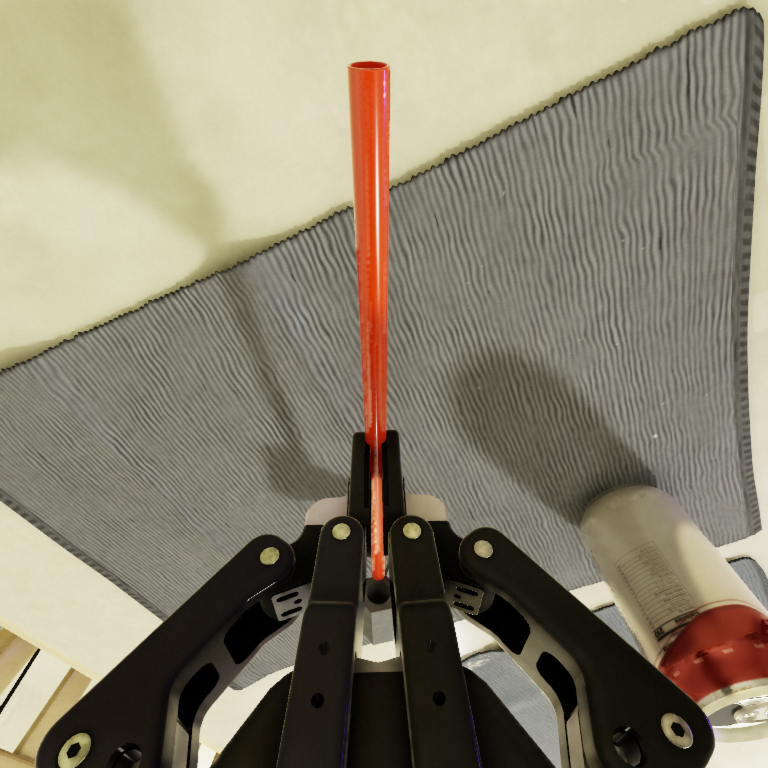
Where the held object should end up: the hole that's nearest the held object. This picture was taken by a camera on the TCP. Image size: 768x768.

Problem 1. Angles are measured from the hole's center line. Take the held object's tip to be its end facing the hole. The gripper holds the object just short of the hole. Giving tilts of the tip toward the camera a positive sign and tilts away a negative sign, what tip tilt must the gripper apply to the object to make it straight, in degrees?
+15°

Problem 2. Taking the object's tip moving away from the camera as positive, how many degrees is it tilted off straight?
15°

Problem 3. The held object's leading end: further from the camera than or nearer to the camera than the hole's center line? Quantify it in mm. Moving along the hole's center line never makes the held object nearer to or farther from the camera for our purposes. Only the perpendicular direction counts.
further, 9.2 mm
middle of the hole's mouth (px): (378, 592)
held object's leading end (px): (378, 573)
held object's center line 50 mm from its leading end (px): (377, 533)
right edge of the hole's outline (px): (390, 592)
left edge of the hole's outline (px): (366, 593)
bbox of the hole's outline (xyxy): [366, 581, 390, 604]
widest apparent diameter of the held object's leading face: 14 px
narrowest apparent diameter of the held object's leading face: 13 px
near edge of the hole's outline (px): (379, 604)
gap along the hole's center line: 3.4 mm
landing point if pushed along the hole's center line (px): (378, 577)
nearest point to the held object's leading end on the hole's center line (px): (378, 589)
